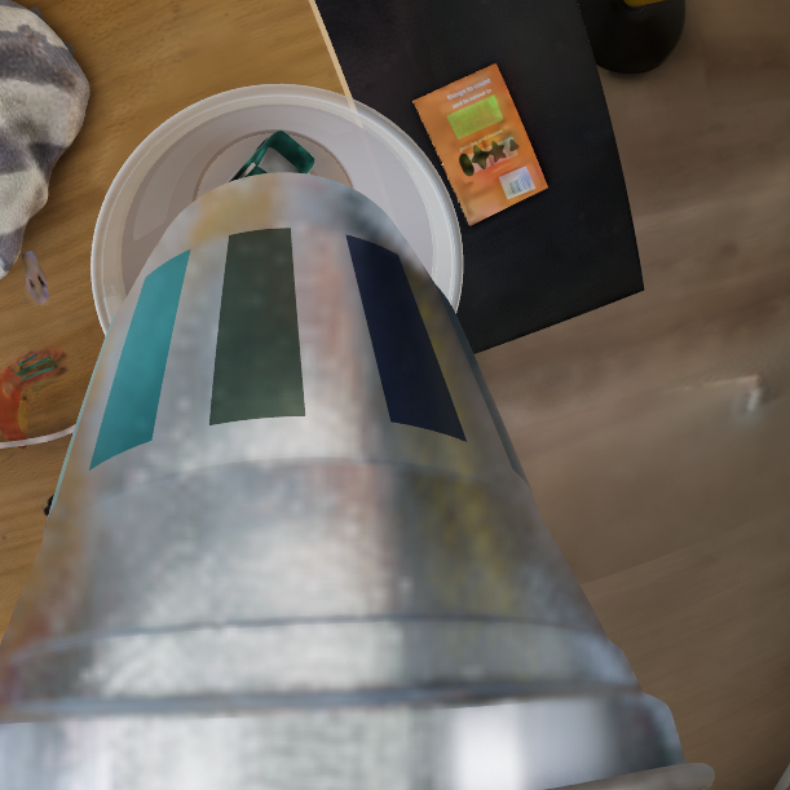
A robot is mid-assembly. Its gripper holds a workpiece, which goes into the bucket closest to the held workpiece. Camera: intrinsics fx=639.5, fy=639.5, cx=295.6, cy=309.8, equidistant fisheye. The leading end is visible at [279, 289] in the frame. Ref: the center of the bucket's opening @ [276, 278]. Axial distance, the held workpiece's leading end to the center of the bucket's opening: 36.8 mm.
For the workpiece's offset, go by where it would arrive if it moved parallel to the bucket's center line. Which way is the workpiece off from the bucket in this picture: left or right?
right
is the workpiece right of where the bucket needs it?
yes
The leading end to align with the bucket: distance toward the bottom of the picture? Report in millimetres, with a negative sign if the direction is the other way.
6
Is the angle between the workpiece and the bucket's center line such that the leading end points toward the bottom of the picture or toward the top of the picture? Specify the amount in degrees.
20° up
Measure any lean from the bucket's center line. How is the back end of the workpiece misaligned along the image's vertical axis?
Tilted down
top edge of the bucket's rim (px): [276, 92]
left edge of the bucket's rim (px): [98, 280]
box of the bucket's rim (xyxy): [100, 96, 454, 438]
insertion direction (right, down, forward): [-0.03, -0.29, 0.96]
